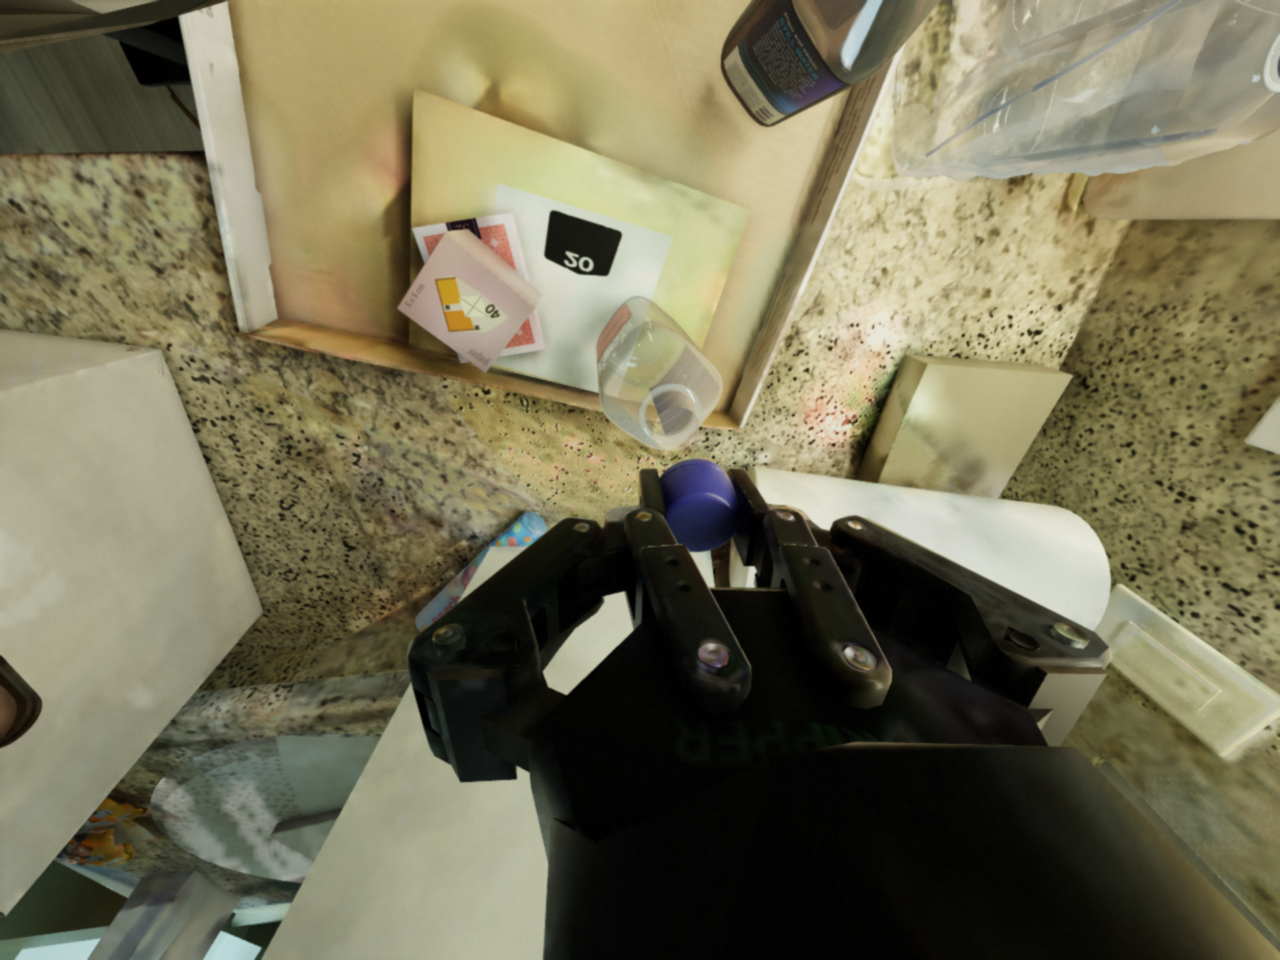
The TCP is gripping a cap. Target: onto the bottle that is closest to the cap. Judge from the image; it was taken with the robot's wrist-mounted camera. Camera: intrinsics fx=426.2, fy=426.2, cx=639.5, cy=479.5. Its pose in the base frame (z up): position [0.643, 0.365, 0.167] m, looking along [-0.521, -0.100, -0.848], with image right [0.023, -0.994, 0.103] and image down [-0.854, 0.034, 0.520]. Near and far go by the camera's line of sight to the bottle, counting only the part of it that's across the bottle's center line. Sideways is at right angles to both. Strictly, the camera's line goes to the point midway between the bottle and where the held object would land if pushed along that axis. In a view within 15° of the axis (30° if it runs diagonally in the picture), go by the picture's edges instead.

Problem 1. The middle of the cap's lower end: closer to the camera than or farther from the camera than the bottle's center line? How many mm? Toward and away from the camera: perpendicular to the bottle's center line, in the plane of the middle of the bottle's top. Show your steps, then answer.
Leading end at (692, 488), bottle at (676, 429)
Gap along the axis ≈ 47.5 mm
Pushed straight on, it lands at (672, 436)
Its miss has a component of 4.1 px farther from the camera
Scale that way ≈ 1.84 px/mm
Offset = 4.1 / 1.84 = 2.2 mm
Answer: Farther, 2.2 mm

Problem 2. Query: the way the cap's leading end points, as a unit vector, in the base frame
[0.10, -0.08, -0.99]

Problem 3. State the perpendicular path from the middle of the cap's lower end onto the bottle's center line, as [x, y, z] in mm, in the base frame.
[3.2, -1.8, 0.0]

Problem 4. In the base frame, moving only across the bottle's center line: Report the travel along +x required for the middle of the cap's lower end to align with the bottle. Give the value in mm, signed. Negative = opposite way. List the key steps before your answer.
Move right ≈ 2.9 mm, along [0.40, -0.92, 0.00]
Move farther from the camera ≈ -2.3 mm, along [-0.92, -0.40, 0.00]
x: 2.9 × 0.4 + -2.3 × -0.92 = 3.3 mm
Answer: 3.3

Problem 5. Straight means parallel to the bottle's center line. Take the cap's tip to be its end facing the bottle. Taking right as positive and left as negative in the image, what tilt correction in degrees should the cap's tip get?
-6°

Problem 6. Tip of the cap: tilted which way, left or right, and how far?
6° to the right

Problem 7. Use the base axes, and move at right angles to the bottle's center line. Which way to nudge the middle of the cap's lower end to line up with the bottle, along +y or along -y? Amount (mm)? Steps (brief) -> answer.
Move right ≈ 2.9 mm, along [0.40, -0.92, 0.00]
Move farther from the camera ≈ -2.3 mm, along [-0.92, -0.40, 0.00]
y: 2.9 × -0.92 + -2.3 × -0.4 = -1.7 mm
Answer: -y, 1.7 mm

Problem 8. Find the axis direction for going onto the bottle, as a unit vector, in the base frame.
[0.00, 0.00, -1.00]
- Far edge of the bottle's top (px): (684, 449)
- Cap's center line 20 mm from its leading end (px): (699, 522)
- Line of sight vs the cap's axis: 39°
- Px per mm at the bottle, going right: 2.1
